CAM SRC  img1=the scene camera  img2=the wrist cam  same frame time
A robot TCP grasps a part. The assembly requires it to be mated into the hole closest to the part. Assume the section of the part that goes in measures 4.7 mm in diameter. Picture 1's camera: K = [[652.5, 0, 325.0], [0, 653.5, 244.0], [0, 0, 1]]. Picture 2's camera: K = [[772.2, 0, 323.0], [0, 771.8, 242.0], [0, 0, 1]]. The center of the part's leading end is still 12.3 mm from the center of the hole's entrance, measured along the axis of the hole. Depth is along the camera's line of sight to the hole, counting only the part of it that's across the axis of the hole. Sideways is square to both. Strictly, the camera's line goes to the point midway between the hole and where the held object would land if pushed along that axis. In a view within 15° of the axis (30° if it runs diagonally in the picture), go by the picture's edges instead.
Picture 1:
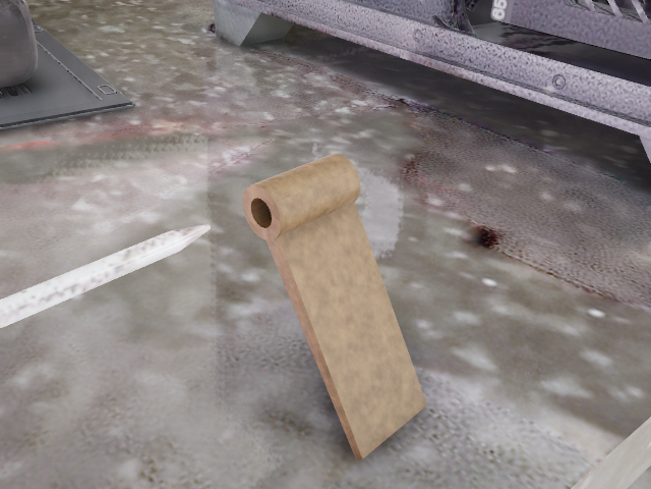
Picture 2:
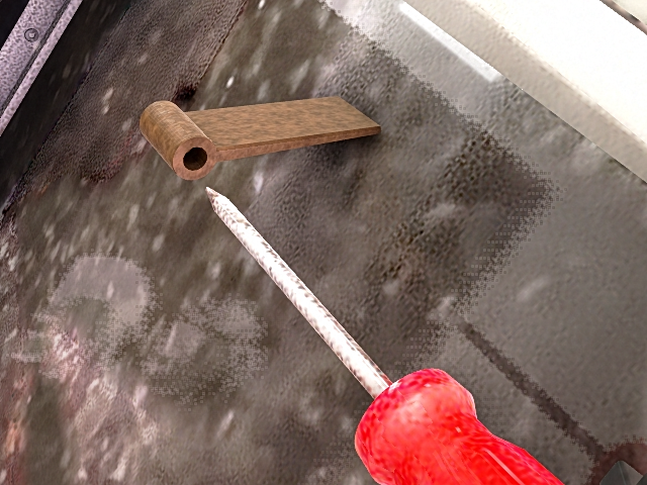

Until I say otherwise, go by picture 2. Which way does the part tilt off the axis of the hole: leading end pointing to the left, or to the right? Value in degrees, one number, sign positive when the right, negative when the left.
1
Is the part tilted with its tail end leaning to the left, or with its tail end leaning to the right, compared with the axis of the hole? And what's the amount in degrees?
Left, 1°
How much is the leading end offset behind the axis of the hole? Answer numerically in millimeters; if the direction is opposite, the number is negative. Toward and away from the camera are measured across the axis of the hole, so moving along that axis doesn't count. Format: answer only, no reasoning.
1
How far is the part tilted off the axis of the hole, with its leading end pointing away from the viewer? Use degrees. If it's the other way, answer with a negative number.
-1
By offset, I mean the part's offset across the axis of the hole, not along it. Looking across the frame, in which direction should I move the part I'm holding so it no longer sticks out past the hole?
To the right.
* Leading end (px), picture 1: x=208, y=226
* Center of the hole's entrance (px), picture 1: x=261, y=213
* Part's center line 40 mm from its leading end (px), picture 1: x=30, y=300
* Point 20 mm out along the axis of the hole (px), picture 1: x=188, y=243
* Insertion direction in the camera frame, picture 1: [0.70, -0.35, 0.62]
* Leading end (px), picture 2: x=207, y=189
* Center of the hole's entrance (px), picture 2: x=195, y=158
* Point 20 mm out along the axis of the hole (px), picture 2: x=225, y=191
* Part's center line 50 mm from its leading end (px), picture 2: x=296, y=292
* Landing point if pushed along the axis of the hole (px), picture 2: x=189, y=169
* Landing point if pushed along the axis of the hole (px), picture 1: x=251, y=209
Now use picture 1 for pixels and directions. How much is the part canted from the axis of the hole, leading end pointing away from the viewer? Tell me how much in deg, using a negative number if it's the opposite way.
-1
